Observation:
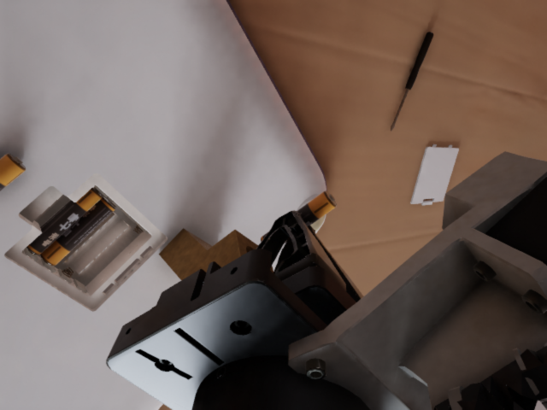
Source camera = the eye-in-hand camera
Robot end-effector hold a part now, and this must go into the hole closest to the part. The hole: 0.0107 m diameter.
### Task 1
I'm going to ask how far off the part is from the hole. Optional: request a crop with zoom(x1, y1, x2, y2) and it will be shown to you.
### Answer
zoom(220, 190, 330, 300)
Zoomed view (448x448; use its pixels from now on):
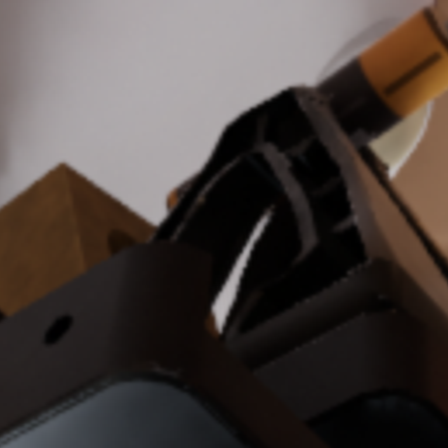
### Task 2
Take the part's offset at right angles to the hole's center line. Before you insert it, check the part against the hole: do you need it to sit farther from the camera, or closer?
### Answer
Closer
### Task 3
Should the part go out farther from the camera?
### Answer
No
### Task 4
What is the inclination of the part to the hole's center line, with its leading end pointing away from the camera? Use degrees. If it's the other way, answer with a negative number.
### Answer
0
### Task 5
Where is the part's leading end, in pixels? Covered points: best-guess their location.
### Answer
[188, 225]
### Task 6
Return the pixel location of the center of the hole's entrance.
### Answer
[134, 262]
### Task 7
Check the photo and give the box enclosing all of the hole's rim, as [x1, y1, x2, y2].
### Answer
[107, 228, 161, 297]
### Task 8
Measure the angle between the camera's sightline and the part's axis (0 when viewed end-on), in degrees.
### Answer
69°
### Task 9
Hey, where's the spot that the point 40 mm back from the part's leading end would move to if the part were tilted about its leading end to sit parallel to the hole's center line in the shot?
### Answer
[429, 51]
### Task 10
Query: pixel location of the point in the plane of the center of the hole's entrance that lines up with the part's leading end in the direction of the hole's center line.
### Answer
[142, 258]
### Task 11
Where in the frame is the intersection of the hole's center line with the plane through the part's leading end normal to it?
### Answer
[181, 229]
